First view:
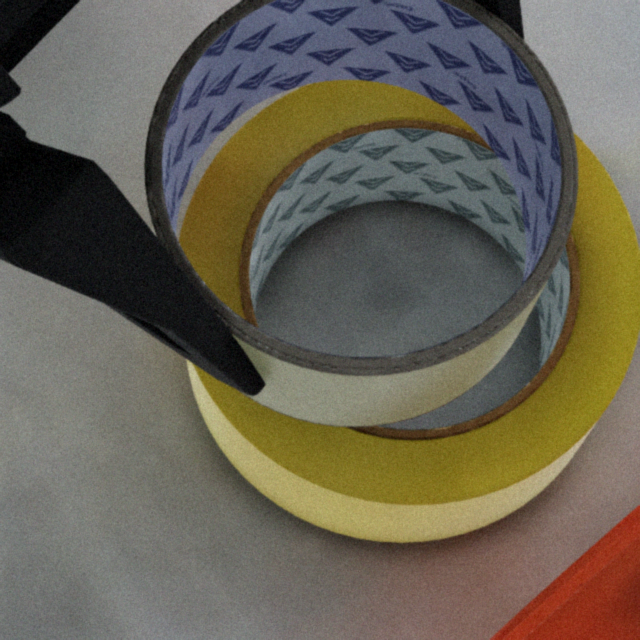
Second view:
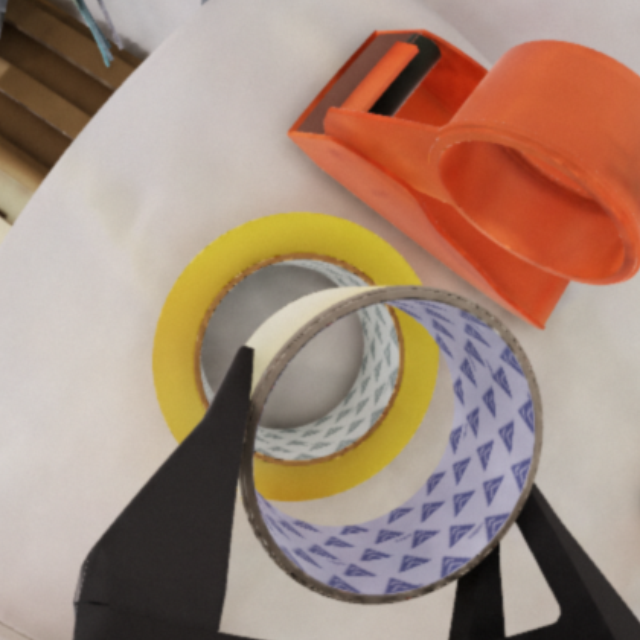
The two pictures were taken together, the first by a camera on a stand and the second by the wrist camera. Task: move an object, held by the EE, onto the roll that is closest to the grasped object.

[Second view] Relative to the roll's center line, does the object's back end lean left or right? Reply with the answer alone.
right
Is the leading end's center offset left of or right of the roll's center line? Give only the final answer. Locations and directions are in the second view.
right
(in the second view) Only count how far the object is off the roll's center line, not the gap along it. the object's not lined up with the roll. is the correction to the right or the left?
to the left
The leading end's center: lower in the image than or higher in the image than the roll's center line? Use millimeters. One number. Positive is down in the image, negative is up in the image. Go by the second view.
+13.4
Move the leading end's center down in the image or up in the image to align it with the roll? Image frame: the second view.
up
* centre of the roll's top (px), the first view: [409, 273]
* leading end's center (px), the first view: [351, 241]
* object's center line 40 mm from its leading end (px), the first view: [360, 174]
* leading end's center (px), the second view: [350, 417]
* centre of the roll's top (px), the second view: [303, 362]
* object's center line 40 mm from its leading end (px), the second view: [401, 452]
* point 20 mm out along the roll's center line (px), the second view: [315, 371]
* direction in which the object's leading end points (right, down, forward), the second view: [-0.38, -0.23, 0.89]
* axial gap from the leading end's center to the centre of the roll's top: 32.5 mm
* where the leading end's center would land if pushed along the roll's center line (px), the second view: [326, 396]
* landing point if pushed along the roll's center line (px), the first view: [345, 291]
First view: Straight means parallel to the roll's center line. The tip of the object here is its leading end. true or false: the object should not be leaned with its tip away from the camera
true
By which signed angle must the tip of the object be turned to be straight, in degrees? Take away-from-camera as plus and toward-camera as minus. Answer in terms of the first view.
-2°
